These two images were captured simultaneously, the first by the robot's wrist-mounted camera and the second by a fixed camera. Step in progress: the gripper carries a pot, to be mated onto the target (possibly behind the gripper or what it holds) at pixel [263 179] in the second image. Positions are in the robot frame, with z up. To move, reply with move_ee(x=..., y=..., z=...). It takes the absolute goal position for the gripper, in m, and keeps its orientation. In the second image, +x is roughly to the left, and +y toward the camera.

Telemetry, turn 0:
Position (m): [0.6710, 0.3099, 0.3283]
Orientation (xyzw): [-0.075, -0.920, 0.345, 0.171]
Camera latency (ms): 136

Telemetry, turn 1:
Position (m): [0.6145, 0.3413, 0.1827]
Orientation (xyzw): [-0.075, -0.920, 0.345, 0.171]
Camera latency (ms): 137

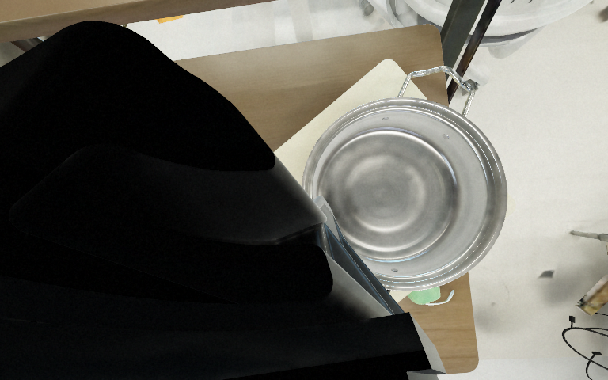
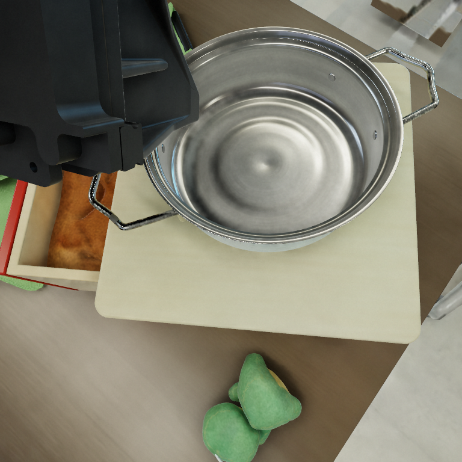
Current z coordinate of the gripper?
0.1827

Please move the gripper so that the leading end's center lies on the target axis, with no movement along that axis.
move_ee(x=0.6151, y=0.3418, z=0.1827)

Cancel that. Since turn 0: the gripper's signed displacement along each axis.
[-0.0565, 0.0314, -0.1456]
